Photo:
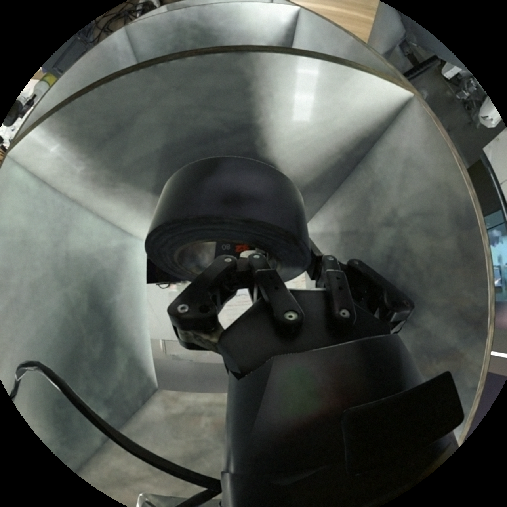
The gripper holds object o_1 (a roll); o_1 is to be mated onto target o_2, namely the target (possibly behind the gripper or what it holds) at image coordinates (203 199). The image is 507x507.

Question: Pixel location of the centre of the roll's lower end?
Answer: (231, 214)
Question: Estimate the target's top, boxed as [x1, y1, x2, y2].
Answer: [6, 93, 416, 242]
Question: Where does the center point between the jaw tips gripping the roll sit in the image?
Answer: (282, 245)
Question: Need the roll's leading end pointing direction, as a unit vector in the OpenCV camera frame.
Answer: [0.02, -0.90, 0.44]
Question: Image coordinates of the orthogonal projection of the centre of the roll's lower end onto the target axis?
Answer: (202, 224)
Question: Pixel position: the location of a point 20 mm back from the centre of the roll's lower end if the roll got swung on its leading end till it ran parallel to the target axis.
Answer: (232, 236)
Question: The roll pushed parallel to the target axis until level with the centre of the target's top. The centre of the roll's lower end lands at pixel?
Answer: (230, 186)
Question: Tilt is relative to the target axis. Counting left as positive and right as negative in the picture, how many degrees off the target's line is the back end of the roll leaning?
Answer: 8°
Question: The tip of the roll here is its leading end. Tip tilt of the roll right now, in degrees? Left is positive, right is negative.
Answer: -8°
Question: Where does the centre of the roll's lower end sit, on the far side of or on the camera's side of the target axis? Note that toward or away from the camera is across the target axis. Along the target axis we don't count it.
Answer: camera's side
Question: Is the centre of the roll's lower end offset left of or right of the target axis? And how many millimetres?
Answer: 27.4 mm right
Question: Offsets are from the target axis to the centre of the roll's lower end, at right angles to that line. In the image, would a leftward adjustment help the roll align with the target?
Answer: Yes
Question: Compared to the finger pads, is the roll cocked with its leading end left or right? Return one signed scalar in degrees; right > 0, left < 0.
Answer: 1
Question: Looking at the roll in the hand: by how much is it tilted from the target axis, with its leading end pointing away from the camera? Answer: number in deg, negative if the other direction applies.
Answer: 14
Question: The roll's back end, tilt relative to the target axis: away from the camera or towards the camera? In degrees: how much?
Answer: 14° towards
